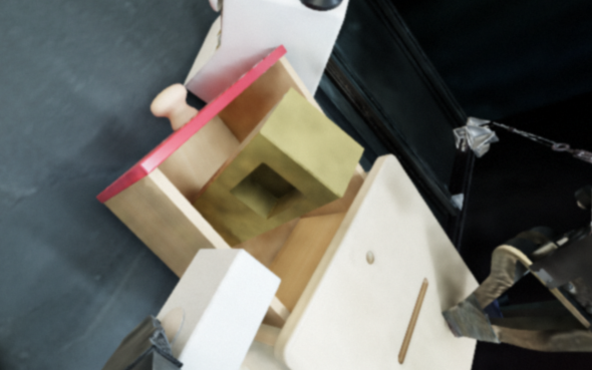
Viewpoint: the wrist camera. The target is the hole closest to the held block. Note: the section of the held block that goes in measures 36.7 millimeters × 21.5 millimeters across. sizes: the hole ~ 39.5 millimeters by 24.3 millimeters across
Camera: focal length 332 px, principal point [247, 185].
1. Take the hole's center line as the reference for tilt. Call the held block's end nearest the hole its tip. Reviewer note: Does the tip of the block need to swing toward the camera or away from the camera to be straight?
The tip needs to swing 3° away from the camera.

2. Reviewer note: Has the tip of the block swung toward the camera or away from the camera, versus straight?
The tip has swung 3° toward the camera.

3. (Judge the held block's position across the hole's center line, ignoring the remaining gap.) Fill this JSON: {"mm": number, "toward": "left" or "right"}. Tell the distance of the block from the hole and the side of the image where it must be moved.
{"mm": 5.1, "toward": "left"}

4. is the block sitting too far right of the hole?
yes

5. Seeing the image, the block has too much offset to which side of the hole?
The right
